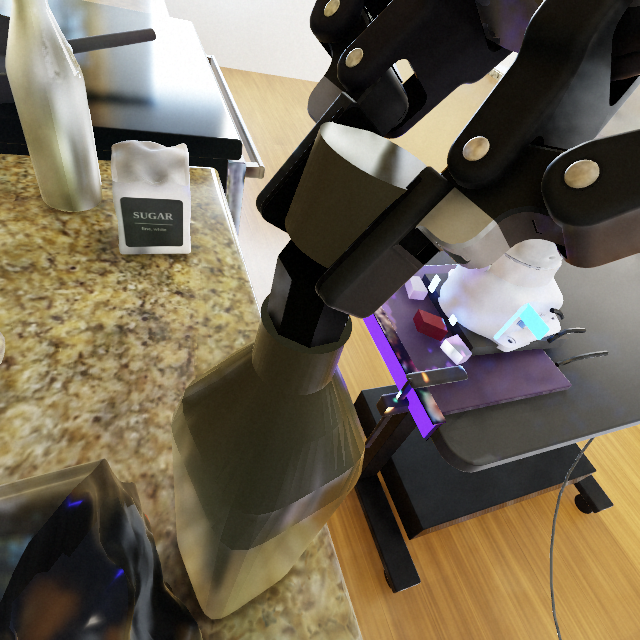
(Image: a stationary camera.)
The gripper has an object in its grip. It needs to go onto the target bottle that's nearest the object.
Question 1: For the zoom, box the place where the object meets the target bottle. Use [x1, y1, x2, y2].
[230, 150, 430, 350]
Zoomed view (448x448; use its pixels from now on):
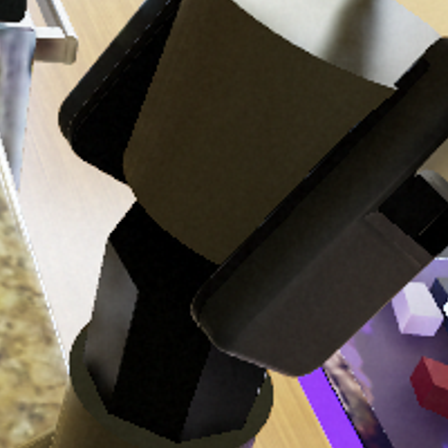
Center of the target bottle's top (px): (211, 253)
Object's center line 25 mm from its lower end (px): (337, 16)
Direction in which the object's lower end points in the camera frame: [-0.37, 0.69, 0.63]
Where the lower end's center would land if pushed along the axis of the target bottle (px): (230, 246)
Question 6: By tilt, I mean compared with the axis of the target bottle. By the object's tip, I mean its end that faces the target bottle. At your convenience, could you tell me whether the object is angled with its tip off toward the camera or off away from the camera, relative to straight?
Toward
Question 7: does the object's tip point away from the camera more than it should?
no
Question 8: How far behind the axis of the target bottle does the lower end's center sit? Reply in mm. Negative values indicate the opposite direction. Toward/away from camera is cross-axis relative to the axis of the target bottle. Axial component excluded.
2.8
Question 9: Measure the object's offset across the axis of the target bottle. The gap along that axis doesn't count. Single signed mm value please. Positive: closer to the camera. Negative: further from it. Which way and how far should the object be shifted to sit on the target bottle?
2.8
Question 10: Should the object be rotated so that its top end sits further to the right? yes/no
no
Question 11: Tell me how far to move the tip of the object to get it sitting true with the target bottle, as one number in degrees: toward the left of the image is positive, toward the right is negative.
-7°
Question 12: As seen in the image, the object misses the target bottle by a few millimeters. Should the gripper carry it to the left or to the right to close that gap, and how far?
To the left, 2.0 mm
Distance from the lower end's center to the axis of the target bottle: 3.4 mm
